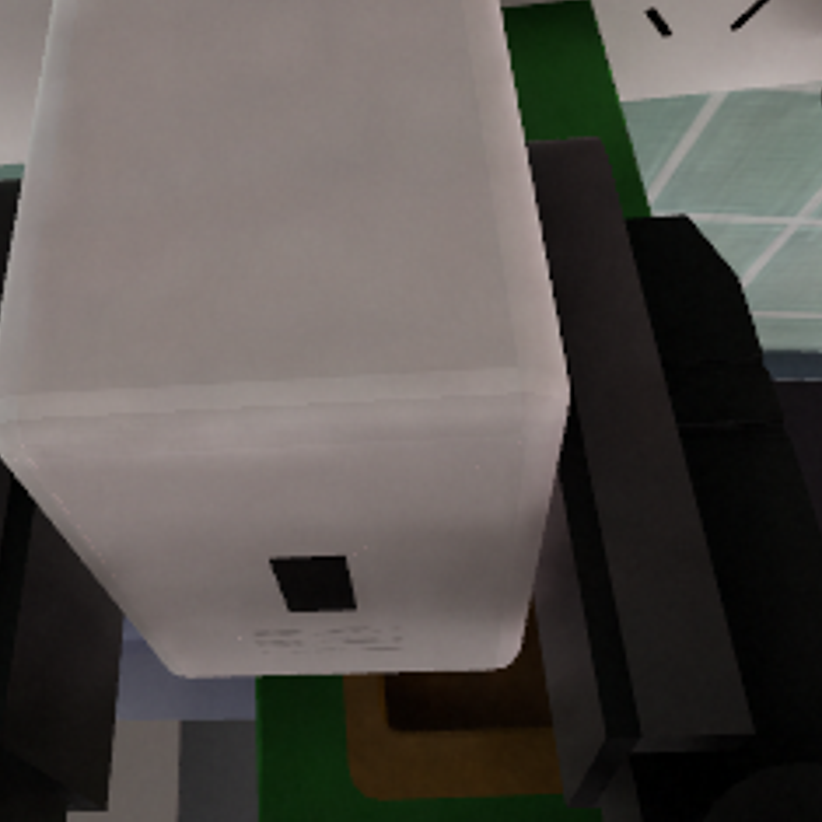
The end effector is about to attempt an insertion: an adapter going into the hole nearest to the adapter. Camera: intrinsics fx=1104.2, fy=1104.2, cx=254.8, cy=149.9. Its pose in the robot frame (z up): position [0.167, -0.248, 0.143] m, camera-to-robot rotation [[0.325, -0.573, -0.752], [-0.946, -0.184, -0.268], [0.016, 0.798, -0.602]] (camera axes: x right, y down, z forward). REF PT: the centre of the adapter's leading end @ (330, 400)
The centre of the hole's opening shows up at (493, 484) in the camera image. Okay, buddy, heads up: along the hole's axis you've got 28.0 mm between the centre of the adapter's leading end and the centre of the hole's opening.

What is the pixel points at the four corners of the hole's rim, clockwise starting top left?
(346, 304), (583, 282), (684, 719), (381, 734)
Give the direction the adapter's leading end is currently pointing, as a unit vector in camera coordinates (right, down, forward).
[0.13, 0.61, 0.78]
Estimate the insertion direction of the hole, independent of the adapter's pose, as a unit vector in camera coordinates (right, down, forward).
[0.15, 0.59, 0.79]
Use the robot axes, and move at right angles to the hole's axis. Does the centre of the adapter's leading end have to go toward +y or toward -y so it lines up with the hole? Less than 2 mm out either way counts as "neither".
-y
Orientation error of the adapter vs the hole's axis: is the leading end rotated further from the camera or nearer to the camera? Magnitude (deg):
1.4 degrees nearer
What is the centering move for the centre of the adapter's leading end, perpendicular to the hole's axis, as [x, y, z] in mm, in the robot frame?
[7.2, -13.9, -1.2]
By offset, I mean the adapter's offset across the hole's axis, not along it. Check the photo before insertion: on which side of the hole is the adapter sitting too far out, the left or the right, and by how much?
The left, 15.6 mm
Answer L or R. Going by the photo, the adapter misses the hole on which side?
L
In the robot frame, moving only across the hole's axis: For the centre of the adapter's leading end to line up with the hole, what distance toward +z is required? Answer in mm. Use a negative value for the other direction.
-1.2
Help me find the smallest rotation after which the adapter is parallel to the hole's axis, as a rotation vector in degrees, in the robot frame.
[1, -1, 1]
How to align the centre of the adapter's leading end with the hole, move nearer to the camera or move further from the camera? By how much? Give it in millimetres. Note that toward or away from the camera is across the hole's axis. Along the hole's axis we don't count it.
1.7 mm further
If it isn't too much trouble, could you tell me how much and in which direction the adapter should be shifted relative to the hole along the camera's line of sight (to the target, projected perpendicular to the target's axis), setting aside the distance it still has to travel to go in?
1.7 mm away from the camera
